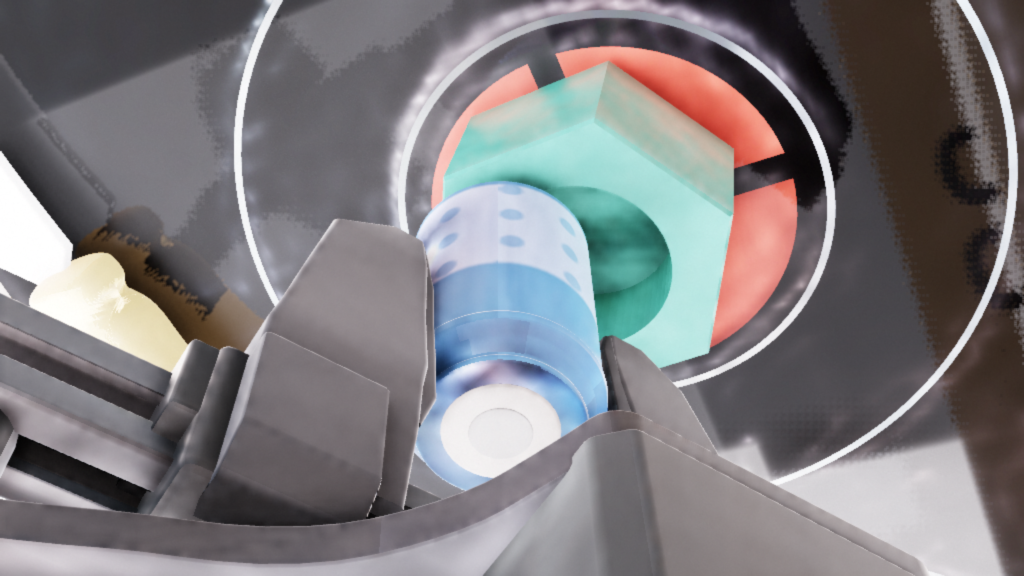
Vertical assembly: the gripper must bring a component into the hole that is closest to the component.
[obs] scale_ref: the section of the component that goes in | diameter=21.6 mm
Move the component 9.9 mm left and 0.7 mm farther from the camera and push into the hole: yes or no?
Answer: No. That move goes the wrong way. Swing the component's back end 9° left, pivoting on its leading end. Move the component 9.9 mm right and 0.7 mm farther from the camera. Then guide it straight in.
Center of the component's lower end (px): (500, 255)
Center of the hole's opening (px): (578, 269)
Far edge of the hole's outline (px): (557, 342)
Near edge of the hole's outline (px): (602, 189)
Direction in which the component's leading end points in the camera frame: [-0.01, -0.54, 0.84]
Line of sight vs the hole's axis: 31°
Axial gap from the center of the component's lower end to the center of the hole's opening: 2.7 mm
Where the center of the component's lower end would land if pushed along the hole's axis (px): (504, 244)
